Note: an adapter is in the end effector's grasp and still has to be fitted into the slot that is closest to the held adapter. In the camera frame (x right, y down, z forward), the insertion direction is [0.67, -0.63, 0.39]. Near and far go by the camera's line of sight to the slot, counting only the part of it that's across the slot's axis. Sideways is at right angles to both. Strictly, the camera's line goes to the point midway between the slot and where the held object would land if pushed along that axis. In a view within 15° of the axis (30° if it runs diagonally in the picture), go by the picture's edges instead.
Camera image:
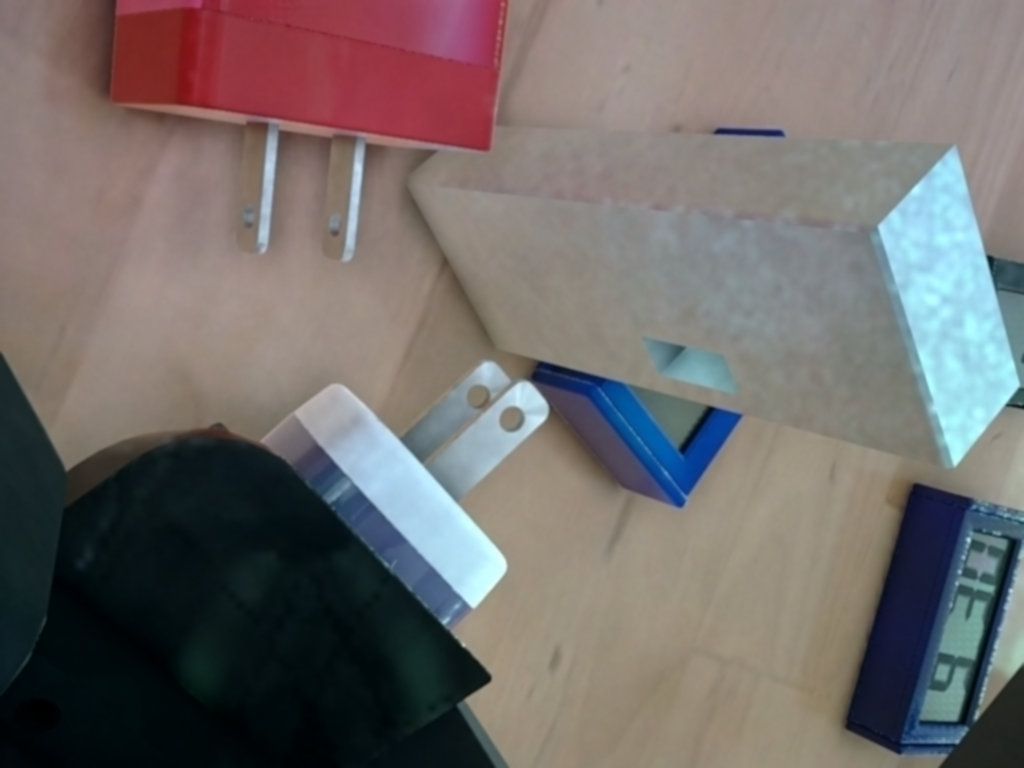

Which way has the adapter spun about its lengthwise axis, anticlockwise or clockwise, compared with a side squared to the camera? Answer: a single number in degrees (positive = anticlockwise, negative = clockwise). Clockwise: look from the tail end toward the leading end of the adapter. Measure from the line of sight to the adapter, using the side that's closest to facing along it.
-23
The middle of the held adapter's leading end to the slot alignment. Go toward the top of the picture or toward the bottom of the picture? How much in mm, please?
14.0 mm down
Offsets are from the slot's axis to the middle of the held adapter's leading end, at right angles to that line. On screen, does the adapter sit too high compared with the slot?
Yes
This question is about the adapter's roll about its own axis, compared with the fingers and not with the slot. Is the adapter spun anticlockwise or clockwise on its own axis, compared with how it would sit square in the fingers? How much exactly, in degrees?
7 degrees anticlockwise
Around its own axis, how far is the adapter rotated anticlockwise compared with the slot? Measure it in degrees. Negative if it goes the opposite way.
11
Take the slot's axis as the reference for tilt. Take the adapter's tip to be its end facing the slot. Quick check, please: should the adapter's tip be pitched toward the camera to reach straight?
No
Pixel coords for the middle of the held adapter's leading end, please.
(519, 381)
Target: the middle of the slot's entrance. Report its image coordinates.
(689, 365)
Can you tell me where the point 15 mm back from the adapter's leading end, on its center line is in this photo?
(432, 461)
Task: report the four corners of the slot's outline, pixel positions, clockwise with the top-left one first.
(641, 336), (723, 354), (740, 395), (659, 374)
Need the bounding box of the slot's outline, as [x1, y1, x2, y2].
[641, 336, 740, 395]
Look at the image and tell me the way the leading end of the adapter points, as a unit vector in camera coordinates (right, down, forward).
[0.73, -0.67, 0.12]
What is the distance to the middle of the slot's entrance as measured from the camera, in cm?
16.4 cm
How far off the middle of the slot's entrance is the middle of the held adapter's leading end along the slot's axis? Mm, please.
19.2 mm
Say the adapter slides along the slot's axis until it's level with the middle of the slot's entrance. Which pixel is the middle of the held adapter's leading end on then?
(615, 289)
